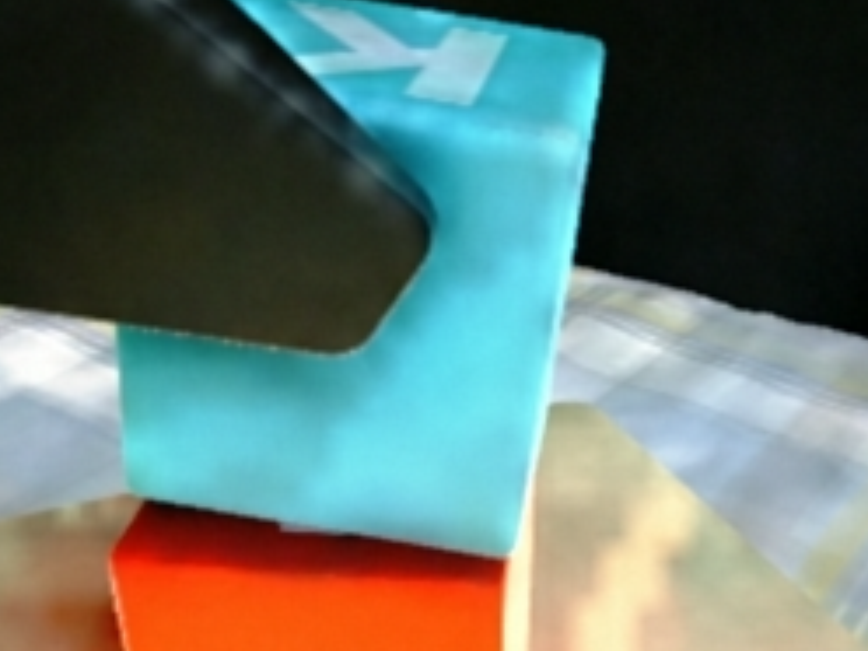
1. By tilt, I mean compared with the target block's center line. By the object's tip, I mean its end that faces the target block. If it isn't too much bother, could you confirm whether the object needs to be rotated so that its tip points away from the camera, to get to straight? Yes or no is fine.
No

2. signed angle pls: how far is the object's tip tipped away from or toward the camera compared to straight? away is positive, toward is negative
+2°

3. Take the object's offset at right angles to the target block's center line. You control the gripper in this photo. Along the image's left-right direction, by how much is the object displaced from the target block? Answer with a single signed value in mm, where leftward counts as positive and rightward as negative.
-1.6 mm

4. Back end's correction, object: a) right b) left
b

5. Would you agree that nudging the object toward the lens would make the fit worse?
No
